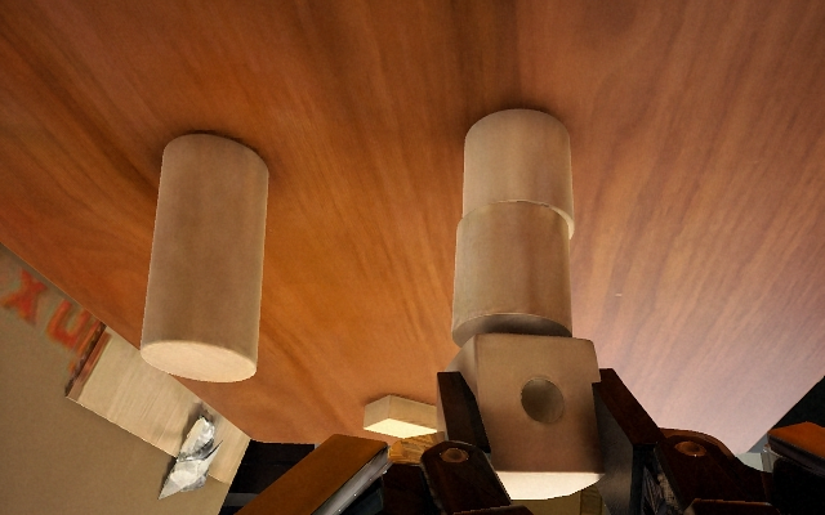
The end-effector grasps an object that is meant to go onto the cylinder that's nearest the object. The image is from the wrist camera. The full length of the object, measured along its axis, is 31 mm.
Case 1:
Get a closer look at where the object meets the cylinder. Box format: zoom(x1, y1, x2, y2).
zoom(350, 245, 620, 515)
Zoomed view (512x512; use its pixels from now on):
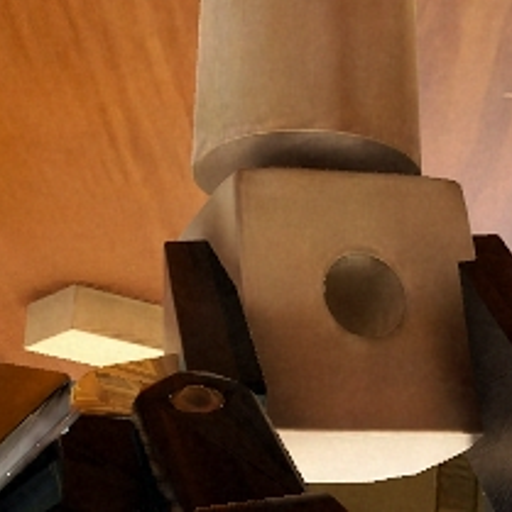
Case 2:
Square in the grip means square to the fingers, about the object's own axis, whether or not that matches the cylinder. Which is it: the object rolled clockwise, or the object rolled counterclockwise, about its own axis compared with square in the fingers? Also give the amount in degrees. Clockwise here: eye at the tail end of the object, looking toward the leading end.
clockwise, 12°
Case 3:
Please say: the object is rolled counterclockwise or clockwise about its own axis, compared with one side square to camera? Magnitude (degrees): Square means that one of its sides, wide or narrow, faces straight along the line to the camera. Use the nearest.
clockwise, 22°
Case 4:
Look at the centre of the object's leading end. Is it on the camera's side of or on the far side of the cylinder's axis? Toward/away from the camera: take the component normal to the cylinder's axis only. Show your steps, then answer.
Leading end at (307, 213), cylinder at (305, 178)
Gap along the axis ≈ 3.4 mm
Pushed straight on, it lands at (307, 187)
Its miss has a component of 9.0 px away from the camera
Scale that way ≈ 3.02 px/mm
Offset = 9.0 / 3.02 = 3.0 mm
Answer: far side
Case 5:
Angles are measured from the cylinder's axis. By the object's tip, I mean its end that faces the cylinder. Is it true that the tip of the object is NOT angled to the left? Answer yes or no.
no
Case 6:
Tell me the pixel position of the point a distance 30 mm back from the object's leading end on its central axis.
(332, 457)
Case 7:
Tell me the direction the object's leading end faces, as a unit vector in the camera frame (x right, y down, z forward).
[-0.03, -0.88, 0.48]
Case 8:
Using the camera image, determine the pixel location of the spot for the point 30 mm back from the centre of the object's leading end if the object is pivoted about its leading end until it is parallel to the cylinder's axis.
(309, 456)
